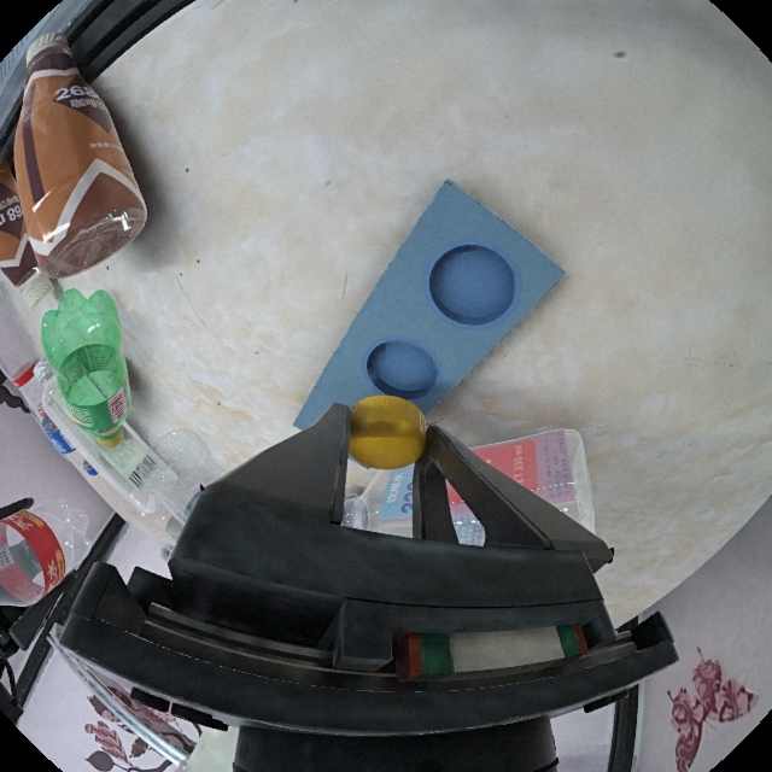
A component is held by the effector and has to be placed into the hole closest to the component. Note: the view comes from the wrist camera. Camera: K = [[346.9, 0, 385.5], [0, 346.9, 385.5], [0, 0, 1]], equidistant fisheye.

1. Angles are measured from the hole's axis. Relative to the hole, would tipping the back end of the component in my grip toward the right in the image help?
No
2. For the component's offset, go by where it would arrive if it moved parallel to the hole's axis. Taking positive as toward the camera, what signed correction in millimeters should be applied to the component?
+2 mm
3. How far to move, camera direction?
2 mm toward the camera.
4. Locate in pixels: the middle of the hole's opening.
[401, 372]
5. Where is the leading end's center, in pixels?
[385, 424]
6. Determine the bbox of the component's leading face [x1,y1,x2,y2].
[346, 394, 425, 450]
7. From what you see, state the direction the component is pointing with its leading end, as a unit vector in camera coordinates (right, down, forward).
[0.06, -0.64, 0.76]
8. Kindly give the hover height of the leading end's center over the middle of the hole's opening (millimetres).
31
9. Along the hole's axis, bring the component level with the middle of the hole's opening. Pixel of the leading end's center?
[402, 376]
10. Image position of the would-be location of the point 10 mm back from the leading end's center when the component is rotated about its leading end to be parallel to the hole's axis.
[378, 444]
